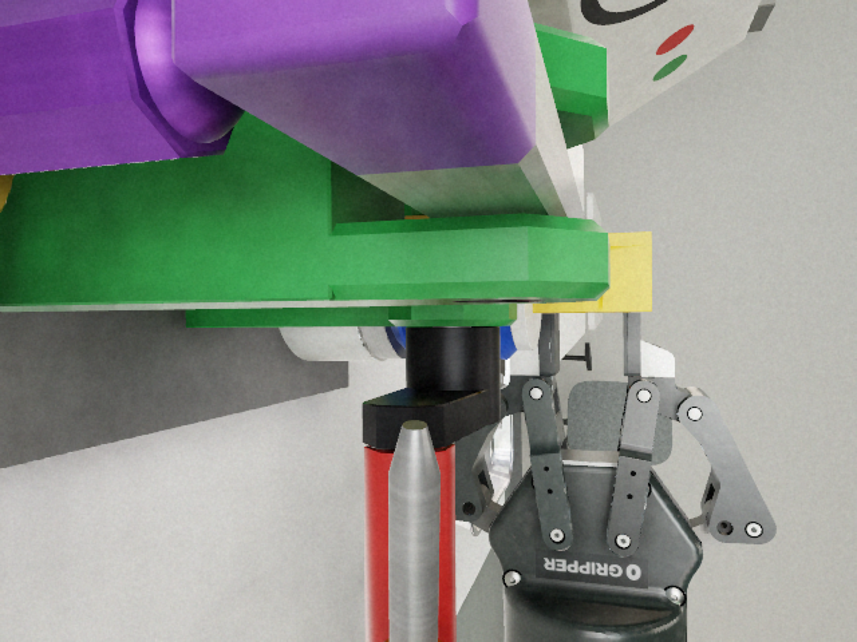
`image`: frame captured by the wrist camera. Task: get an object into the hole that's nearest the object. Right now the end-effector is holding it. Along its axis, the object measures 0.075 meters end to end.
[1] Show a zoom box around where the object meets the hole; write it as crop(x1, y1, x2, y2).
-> crop(180, 122, 700, 642)
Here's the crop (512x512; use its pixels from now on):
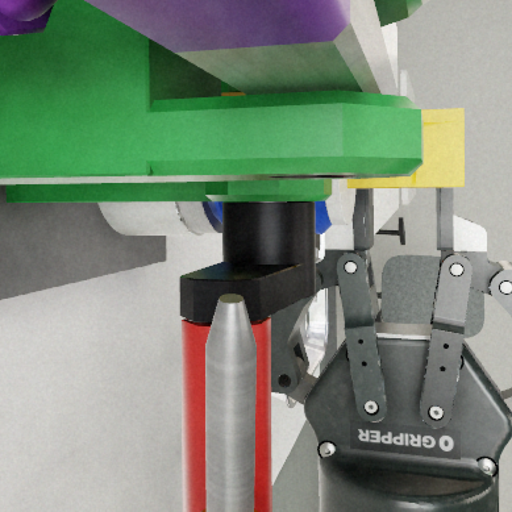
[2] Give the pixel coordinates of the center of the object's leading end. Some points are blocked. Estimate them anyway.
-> (231,298)
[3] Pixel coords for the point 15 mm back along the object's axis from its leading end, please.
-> (230,414)
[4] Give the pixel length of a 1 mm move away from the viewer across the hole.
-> 0.7
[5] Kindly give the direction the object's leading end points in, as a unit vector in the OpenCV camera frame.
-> [0.01, -0.97, -0.25]
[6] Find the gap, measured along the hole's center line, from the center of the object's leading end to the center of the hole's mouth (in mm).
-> 13.9
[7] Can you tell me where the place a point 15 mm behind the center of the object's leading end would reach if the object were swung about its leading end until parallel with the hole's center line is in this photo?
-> (231,430)
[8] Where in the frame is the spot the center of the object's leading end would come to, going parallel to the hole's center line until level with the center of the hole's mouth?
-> (230,176)
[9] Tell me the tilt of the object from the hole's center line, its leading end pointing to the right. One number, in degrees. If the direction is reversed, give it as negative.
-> 1
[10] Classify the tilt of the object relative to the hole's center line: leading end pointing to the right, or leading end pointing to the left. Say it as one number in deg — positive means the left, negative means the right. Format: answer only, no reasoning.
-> -1
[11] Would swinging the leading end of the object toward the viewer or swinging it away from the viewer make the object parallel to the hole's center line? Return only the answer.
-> away
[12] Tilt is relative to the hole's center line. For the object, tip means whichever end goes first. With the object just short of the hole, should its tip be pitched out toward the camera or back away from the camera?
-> Back away from the camera
